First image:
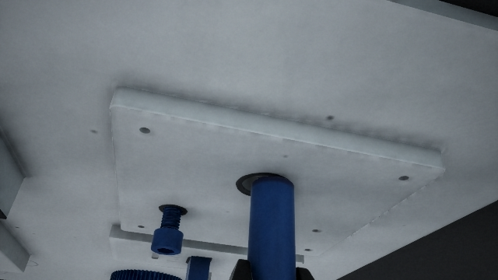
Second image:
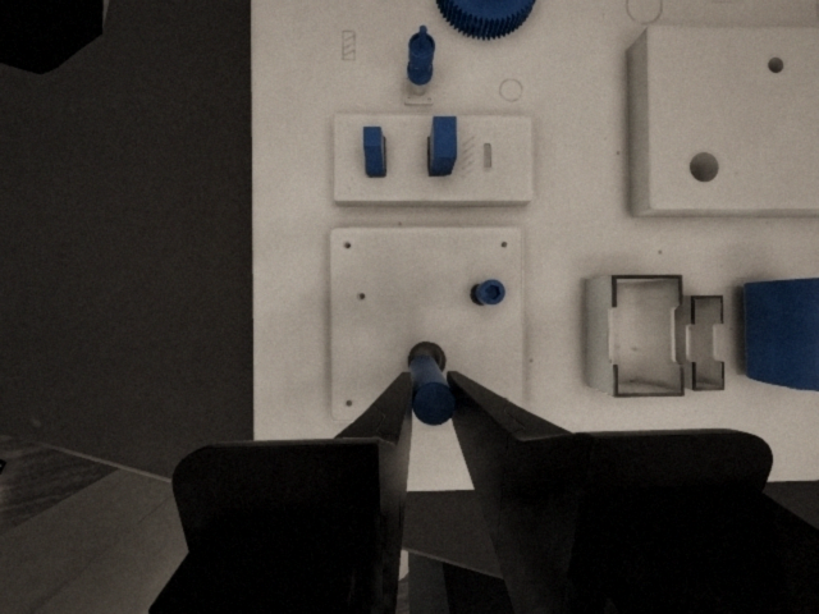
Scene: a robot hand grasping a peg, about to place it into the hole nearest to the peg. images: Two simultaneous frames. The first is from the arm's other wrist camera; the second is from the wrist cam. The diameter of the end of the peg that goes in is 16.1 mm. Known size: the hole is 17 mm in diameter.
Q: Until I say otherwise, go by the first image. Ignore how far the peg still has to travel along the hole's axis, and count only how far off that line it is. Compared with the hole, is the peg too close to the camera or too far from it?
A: Too close
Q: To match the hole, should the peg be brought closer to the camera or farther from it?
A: Farther
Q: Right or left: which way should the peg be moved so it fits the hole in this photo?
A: left
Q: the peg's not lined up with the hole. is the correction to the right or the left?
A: to the left
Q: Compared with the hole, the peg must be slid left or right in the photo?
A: Left
